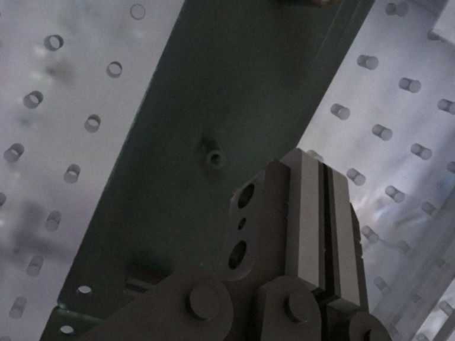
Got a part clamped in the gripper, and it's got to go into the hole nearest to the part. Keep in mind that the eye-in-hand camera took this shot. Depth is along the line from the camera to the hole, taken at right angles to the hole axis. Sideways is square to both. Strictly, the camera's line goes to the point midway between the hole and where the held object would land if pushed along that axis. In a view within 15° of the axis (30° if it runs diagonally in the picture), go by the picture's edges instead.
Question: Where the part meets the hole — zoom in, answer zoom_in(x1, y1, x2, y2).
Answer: zoom_in(180, 130, 280, 230)
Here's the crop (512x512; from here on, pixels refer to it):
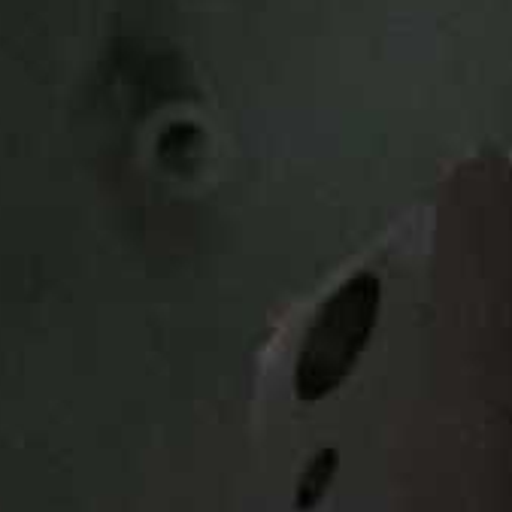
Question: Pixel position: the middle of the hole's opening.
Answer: (183, 149)
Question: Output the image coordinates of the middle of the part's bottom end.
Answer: (281, 308)
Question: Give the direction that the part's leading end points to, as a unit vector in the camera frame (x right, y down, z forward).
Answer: [-0.29, -0.16, 0.94]
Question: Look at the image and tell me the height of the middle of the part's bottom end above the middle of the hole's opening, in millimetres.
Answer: 34.4
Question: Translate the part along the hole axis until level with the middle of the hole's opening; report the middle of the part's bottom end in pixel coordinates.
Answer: (202, 141)
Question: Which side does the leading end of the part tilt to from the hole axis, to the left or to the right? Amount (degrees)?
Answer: Can't tell exactly from this view: somewhere between 56 degrees left and 8 degrees right. I'd look again from closer, or from another side.
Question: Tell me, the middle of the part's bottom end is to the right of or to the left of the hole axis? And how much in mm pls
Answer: 1.7 mm right
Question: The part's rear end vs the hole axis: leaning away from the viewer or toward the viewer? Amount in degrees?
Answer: Can't tell exactly from this view: somewhere between 27 degrees toward and 38 degrees away. I'd look again from closer, or from another side.
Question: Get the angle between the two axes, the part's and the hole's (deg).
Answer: 13
